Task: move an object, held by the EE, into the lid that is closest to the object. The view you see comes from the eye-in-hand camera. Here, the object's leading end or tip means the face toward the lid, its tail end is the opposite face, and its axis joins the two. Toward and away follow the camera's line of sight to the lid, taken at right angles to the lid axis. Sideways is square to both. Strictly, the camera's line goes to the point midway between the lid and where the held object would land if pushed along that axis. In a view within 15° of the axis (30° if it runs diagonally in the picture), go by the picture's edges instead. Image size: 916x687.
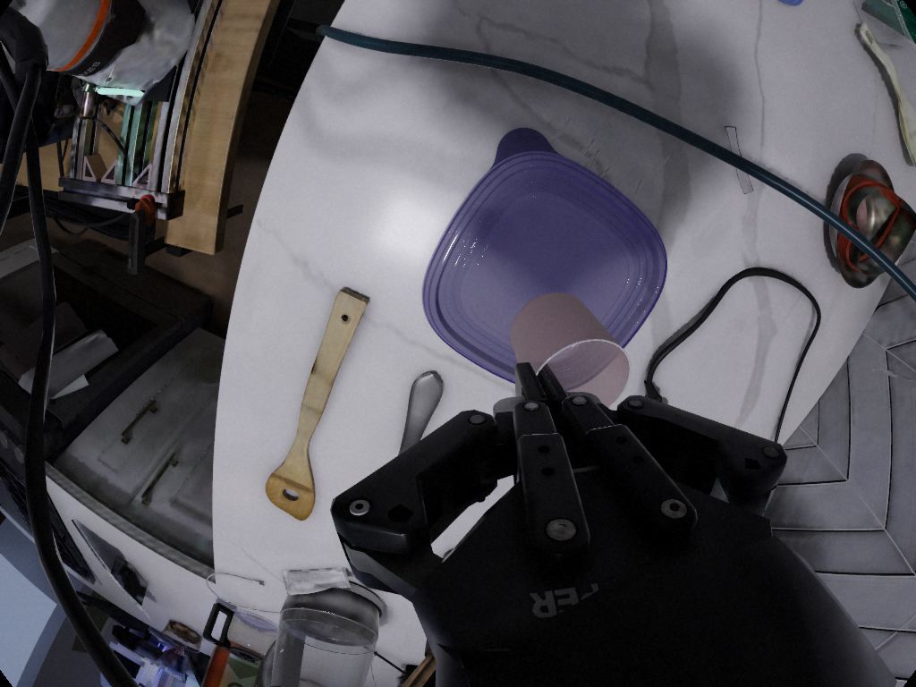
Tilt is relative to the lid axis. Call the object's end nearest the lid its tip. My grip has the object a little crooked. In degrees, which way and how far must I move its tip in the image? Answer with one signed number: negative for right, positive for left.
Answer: -2°
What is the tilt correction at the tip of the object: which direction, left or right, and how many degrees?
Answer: Right, 2°
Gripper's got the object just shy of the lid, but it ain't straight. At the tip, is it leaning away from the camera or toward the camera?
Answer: Toward
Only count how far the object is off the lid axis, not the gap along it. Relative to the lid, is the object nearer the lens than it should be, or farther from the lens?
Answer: Nearer
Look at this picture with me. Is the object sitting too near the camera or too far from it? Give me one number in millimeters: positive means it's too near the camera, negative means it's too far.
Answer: +13.8 mm
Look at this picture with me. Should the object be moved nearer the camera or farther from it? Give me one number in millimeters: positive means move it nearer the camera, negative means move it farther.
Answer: -13.8 mm
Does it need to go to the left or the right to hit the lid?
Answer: right
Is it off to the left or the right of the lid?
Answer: left
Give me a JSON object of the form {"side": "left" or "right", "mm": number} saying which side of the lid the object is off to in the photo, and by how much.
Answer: {"side": "left", "mm": 14.2}
